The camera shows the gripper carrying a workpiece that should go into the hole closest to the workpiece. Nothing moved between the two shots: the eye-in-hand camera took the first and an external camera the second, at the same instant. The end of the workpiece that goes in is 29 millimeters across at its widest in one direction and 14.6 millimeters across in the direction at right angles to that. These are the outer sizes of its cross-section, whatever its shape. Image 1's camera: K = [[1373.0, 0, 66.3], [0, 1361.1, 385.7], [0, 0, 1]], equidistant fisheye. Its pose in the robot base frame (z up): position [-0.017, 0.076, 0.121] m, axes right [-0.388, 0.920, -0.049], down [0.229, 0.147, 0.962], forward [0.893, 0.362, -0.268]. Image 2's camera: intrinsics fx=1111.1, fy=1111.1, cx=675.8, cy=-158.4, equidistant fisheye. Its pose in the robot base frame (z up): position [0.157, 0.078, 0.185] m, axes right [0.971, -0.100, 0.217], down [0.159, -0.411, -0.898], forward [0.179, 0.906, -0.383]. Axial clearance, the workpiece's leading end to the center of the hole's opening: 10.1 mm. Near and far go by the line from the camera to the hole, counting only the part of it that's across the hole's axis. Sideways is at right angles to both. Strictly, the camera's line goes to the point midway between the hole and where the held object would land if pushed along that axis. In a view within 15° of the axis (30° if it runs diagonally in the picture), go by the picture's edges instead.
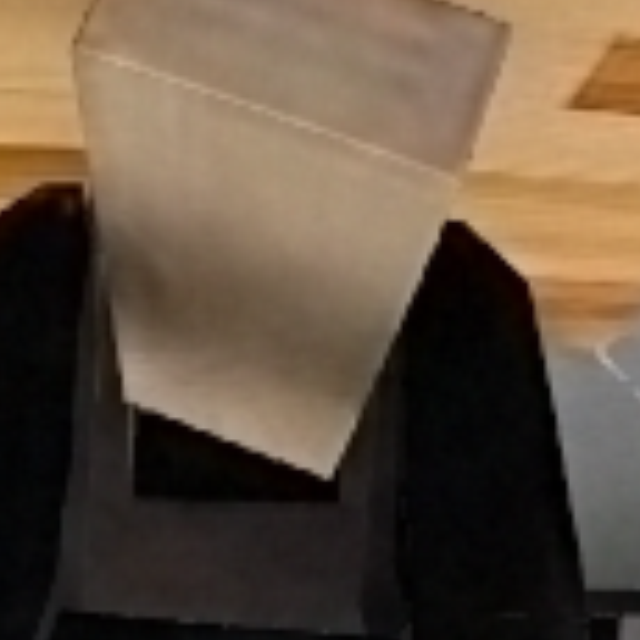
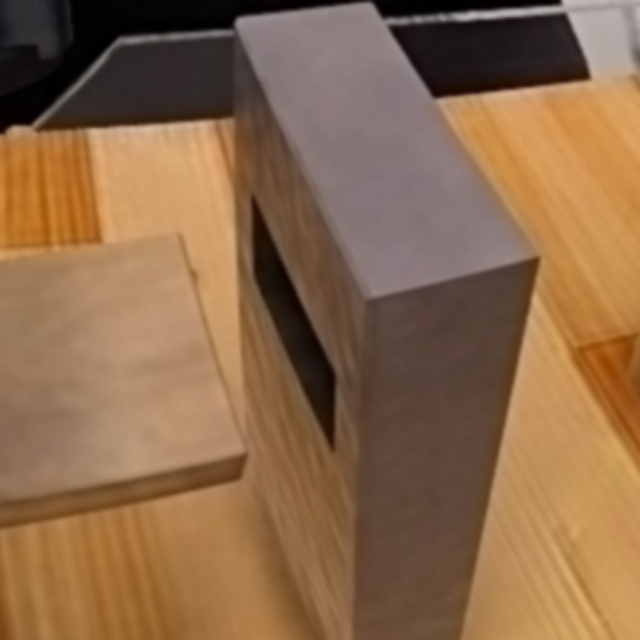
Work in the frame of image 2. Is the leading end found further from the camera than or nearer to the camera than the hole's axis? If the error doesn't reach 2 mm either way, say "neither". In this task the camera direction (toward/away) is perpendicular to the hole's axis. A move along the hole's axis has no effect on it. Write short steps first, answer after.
Image 2: leading end at (211, 357), hole at (289, 320)
Image 1: leading end at (246, 391), hole at (239, 443)
Let g be the gap along the axis, d the offset away from image 2's camera, and s the offset downward in image 2
s ≈ 2.4 mm
In image 2 it looks 10.7 mm out along the axis: 0.98 g + 0.21 d = 10.7
In image 1 it looks 6.9 mm out along the axis: 0.23 g + 0.82 d + 0.52 s = 6.9
Solving: g = 10.0 mm, d = 4.1 mm
Answer: further
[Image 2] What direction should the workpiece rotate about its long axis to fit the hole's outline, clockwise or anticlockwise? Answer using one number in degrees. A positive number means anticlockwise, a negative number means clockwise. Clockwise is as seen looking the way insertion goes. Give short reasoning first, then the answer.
Across its leading end, its midline runs from (180, 252) to (248, 467)
Matched to the hole, that would run from (181, 273) to (248, 450)
So it's rolled about 21° clockwise
Answer: 21
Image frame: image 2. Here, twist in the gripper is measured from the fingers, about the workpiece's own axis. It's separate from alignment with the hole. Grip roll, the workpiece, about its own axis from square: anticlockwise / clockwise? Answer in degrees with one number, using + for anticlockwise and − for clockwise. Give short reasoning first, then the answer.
Across its leading end, its midline runs from (180, 252) to (248, 467)
Square in the fingers, that would run from (180, 269) to (248, 454)
So it's rolled about 17° clockwise
Answer: -17
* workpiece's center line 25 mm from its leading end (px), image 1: (253, 334)
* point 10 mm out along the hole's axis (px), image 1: (241, 425)
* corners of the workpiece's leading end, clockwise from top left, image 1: (164, 305), (367, 382), (329, 481), (123, 400)
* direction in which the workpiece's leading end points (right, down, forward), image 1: [0.09, 0.27, 0.96]
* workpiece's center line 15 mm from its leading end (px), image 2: (94, 379)
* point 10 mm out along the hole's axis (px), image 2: (211, 336)
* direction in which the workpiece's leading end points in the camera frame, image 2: [0.81, -0.05, 0.59]
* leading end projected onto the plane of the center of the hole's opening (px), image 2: (288, 341)
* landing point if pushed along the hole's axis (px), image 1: (243, 411)
